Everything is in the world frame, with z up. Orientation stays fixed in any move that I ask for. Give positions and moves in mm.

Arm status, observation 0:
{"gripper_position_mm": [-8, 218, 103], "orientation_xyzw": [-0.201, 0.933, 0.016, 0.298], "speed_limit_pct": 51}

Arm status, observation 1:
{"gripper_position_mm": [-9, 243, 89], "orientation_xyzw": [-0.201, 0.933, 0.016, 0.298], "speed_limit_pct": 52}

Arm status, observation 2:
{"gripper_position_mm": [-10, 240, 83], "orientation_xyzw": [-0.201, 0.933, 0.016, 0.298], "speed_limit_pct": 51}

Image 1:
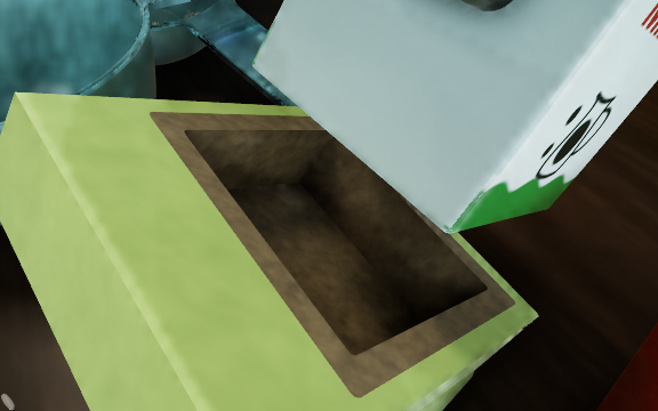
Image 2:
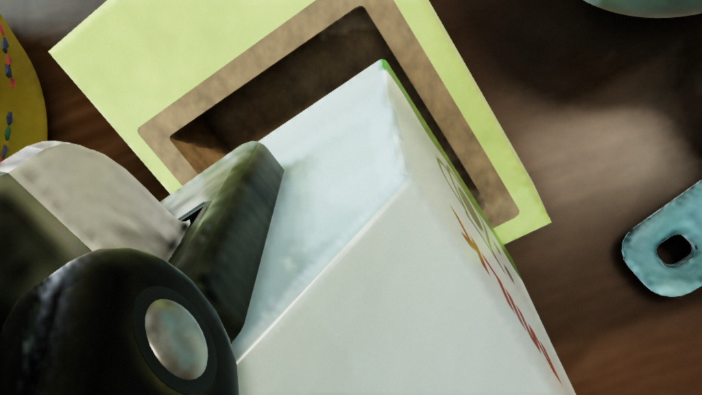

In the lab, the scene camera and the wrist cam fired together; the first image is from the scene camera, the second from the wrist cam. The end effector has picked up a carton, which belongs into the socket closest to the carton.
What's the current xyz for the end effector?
[-10, 240, 83]
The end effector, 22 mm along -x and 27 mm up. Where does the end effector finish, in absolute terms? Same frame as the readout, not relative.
[-32, 240, 110]
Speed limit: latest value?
51%
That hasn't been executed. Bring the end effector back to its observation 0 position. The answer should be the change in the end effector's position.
[2, -22, 20]
